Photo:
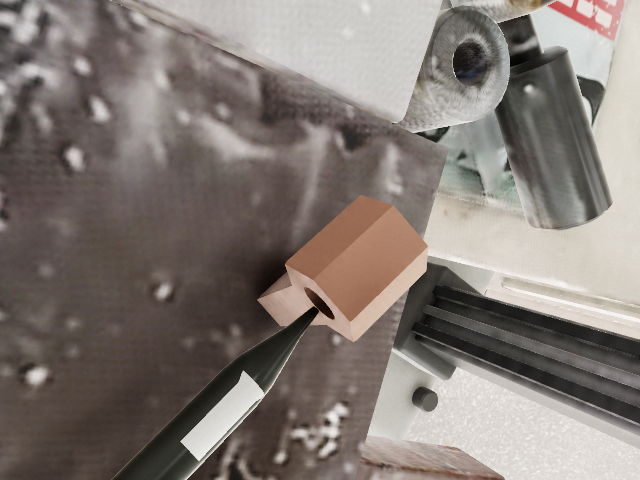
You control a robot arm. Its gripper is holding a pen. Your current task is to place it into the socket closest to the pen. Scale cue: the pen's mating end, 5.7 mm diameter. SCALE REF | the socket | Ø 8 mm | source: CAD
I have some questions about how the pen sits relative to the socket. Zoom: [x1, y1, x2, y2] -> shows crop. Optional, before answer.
[200, 270, 350, 420]
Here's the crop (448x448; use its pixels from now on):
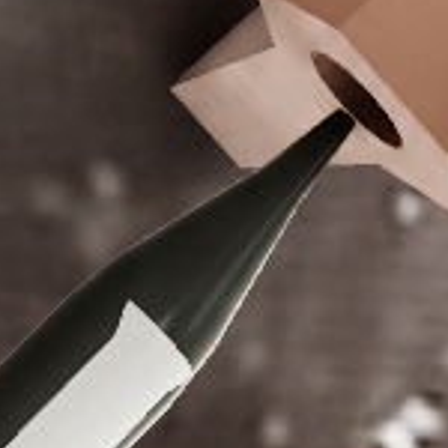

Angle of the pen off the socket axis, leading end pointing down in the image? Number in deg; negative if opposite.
-2

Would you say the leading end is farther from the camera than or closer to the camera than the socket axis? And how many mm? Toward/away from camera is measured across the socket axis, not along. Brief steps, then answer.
Leading end at (346, 117), socket at (356, 99)
Gap along the axis ≈ 0.8 mm
Pushed straight in, it lands at (355, 108)
Its miss has a component of 6.9 px farther from the camera
Scale that way ≈ 3.52 px/mm
Offset = 6.9 / 3.52 = 2.0 mm
Answer: 2.0 mm farther

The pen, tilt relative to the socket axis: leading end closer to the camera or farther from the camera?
Farther

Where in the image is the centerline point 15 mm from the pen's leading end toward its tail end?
(177, 290)

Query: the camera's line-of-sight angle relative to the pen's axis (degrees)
73

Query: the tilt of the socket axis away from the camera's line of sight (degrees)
77

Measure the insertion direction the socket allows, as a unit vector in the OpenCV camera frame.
[0.71, -0.64, 0.29]

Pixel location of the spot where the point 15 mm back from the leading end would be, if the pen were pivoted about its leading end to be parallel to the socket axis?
(169, 285)

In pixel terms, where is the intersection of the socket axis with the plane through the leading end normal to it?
(347, 108)
